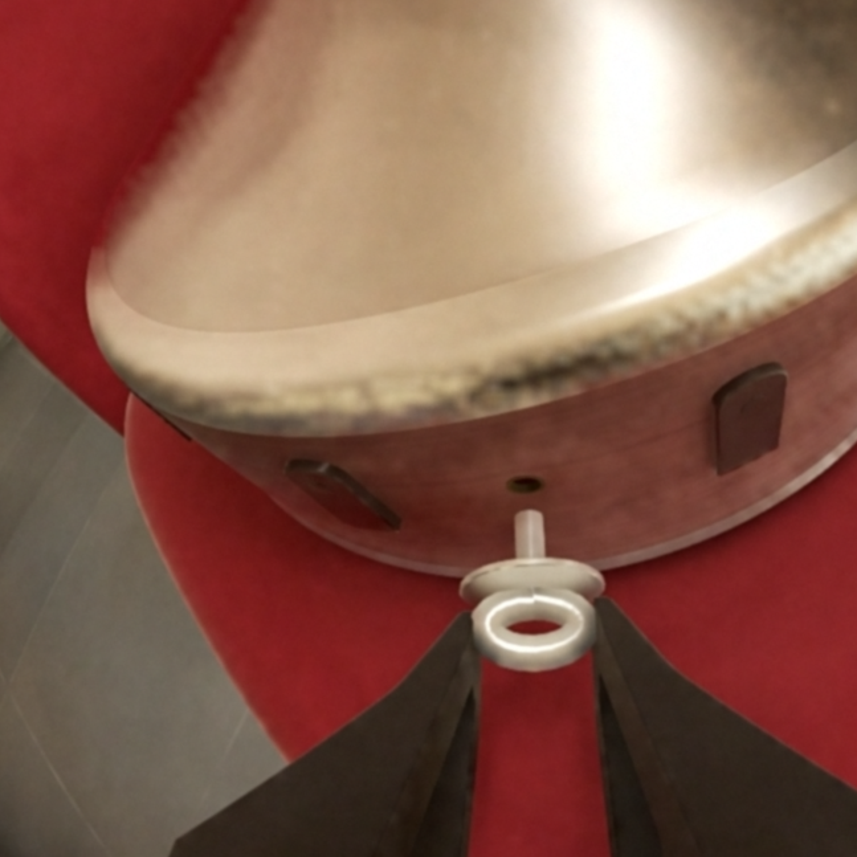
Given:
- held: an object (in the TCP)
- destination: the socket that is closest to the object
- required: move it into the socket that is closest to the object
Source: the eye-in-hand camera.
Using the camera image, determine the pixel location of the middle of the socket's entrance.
[525, 485]

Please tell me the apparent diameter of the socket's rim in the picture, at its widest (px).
31 px

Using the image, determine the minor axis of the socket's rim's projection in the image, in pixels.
14 px

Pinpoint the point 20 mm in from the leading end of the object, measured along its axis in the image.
[533, 610]

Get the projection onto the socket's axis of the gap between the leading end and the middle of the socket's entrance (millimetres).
5.6 mm

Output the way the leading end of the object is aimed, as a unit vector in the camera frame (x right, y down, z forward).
[-0.04, -0.77, 0.63]

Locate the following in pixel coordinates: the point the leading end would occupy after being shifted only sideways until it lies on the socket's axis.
[527, 511]

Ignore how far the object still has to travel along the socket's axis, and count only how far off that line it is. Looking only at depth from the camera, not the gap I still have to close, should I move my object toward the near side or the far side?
Toward the near side.

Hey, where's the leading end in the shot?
[528, 516]

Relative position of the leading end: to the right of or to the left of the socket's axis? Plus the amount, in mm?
Right, 0.2 mm

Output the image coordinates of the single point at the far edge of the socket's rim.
[526, 492]

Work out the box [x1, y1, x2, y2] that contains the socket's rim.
[509, 478, 541, 492]

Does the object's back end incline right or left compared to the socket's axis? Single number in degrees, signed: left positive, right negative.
+1

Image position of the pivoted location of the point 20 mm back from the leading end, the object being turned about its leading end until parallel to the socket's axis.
[534, 613]

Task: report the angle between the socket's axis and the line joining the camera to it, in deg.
64 degrees

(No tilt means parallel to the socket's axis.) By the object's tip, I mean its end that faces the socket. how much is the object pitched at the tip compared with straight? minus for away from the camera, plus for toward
-6°

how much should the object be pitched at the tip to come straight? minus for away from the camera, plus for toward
+6°

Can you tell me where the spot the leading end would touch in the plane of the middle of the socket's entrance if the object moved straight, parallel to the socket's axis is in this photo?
[527, 491]

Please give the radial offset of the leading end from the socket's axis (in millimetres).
2.9 mm
